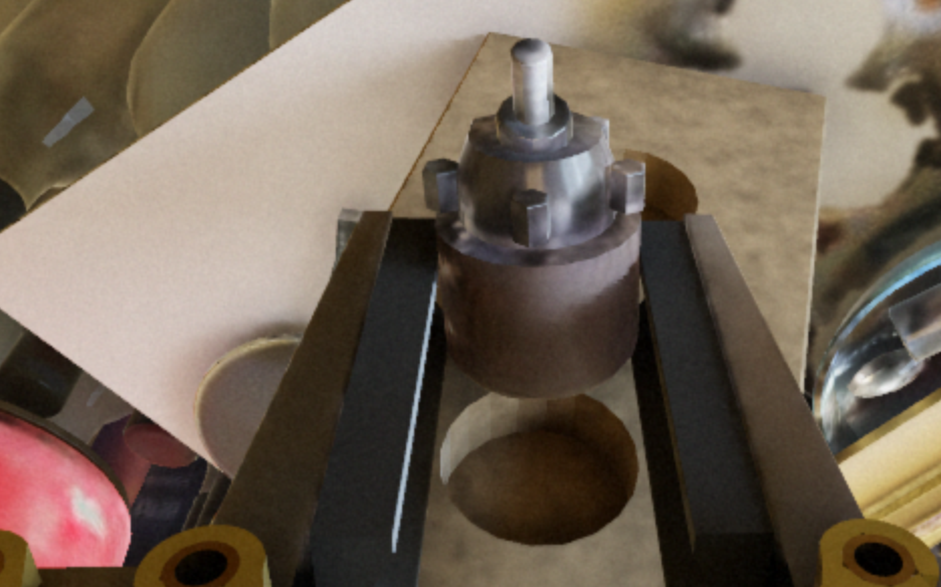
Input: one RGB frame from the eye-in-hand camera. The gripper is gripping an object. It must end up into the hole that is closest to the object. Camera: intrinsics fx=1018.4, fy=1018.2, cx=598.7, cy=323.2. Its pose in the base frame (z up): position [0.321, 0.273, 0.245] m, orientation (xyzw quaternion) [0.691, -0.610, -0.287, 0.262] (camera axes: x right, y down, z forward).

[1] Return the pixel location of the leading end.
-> (542, 347)
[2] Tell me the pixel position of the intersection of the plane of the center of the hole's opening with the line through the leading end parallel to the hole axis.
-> (540, 383)
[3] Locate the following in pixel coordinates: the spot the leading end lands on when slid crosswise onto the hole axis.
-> (543, 424)
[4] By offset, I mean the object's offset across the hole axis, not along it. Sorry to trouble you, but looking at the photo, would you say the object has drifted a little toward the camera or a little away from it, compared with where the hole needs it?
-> away
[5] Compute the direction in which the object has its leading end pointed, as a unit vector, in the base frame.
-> [-0.97, -0.10, 0.20]
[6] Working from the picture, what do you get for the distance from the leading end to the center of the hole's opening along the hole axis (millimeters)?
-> 8
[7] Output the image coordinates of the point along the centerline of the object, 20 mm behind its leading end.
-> (538, 233)
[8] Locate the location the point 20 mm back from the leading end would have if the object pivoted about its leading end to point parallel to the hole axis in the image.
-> (550, 250)
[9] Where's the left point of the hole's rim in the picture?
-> (440, 452)
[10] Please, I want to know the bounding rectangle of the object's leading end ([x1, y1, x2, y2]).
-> [452, 299, 633, 404]
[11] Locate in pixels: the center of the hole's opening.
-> (540, 459)
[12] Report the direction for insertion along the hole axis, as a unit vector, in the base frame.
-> [-1.00, 0.00, 0.00]
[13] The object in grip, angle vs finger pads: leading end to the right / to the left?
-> right
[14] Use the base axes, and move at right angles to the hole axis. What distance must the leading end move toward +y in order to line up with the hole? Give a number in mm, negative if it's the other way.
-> -2
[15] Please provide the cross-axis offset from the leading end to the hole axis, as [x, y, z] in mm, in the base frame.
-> [0.0, -1.7, 14.8]
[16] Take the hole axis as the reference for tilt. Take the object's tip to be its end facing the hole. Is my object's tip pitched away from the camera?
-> No.
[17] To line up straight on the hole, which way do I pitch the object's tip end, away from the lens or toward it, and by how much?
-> Away from the lens, 12°
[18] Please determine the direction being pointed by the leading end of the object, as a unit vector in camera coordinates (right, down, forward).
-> [0.00, 0.83, 0.56]
